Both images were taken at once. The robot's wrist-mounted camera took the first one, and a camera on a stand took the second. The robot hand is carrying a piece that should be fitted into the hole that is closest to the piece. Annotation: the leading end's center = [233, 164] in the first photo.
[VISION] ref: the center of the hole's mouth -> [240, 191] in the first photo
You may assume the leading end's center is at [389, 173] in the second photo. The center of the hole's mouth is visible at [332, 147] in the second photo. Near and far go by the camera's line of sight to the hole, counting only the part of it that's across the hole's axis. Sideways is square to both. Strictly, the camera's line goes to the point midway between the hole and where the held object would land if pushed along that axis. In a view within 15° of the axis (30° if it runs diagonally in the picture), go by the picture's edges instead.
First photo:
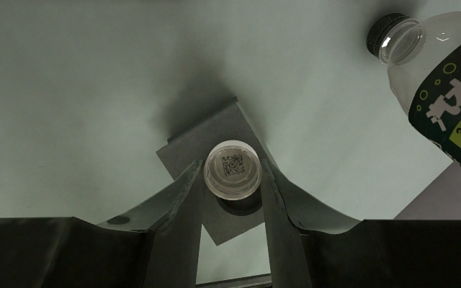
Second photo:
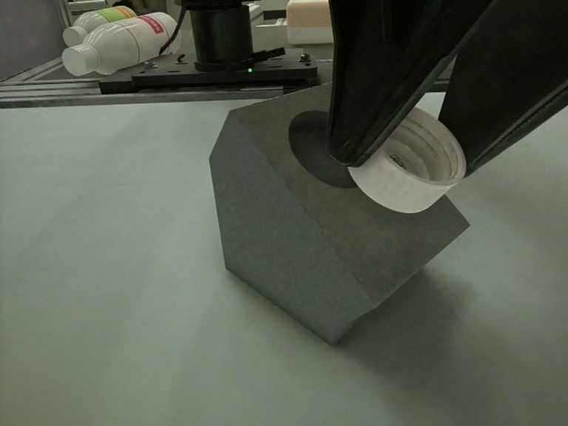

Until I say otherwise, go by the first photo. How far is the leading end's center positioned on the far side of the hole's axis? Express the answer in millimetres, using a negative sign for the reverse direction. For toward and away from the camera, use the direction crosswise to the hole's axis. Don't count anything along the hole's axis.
-22.5
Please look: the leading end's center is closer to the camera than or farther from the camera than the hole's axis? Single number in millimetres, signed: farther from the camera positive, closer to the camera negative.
-22.5
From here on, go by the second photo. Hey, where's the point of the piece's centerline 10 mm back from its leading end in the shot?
[408, 150]
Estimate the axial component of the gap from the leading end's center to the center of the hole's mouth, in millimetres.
18.9
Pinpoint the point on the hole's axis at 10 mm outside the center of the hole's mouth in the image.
[347, 129]
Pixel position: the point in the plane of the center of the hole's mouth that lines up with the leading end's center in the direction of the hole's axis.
[354, 206]
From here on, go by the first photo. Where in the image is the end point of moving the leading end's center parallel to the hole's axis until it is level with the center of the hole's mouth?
[235, 156]
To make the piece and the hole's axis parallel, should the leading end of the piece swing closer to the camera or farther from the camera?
Farther
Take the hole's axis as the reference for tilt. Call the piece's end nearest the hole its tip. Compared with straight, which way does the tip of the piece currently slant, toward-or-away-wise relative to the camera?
Toward the camera
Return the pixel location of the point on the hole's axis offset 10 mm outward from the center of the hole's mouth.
[239, 197]
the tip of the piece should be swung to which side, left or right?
right
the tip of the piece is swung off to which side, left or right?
left
